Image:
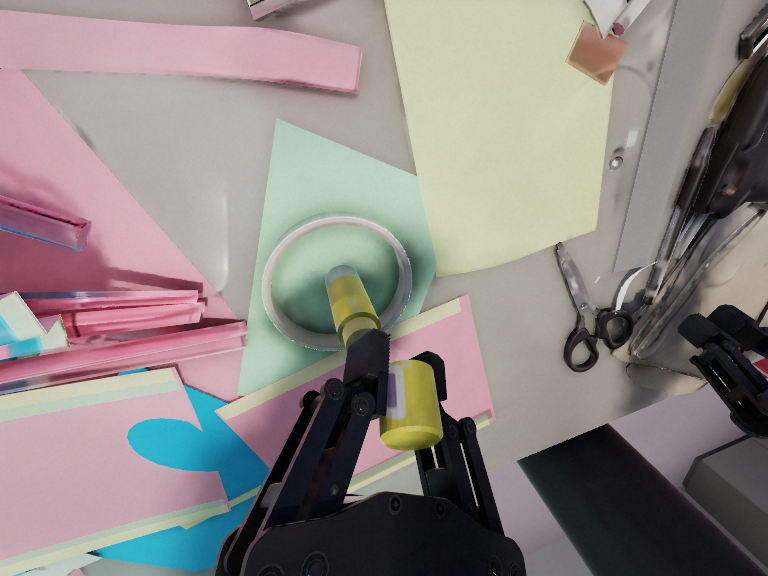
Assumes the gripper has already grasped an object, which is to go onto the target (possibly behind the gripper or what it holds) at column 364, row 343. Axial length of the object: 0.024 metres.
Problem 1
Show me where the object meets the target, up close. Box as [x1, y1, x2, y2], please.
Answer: [290, 260, 500, 470]
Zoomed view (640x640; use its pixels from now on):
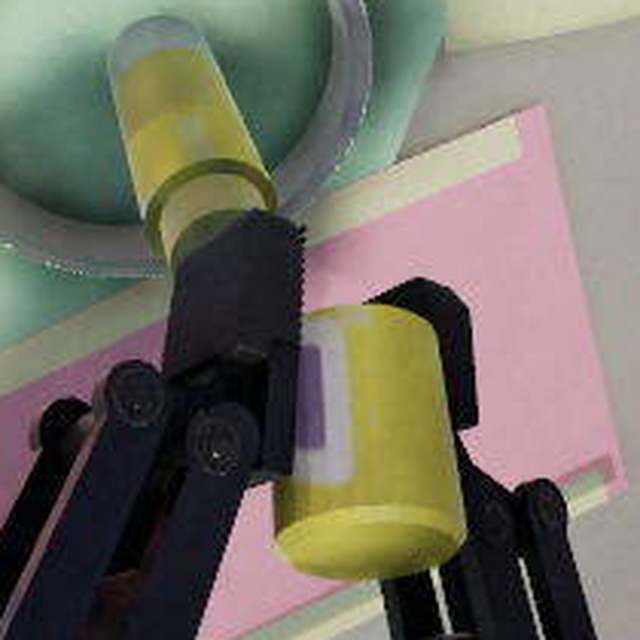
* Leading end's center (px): [352, 347]
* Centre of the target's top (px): [225, 255]
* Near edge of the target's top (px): [207, 213]
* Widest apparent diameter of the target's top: 115 px
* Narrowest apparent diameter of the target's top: 89 px
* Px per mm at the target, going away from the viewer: 5.5
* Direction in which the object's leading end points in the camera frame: [-0.04, -0.73, 0.68]
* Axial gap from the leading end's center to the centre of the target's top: 0.026 m
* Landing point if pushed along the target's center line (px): [296, 228]

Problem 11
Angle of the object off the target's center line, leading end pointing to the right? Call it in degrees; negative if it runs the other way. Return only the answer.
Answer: 17

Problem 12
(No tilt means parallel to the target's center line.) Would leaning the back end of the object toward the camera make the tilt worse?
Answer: No

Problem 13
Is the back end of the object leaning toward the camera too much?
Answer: No

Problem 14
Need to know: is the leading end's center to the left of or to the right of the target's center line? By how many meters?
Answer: 0.011 m right

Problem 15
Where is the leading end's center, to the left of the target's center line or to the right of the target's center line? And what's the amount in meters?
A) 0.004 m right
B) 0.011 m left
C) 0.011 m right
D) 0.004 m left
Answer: C
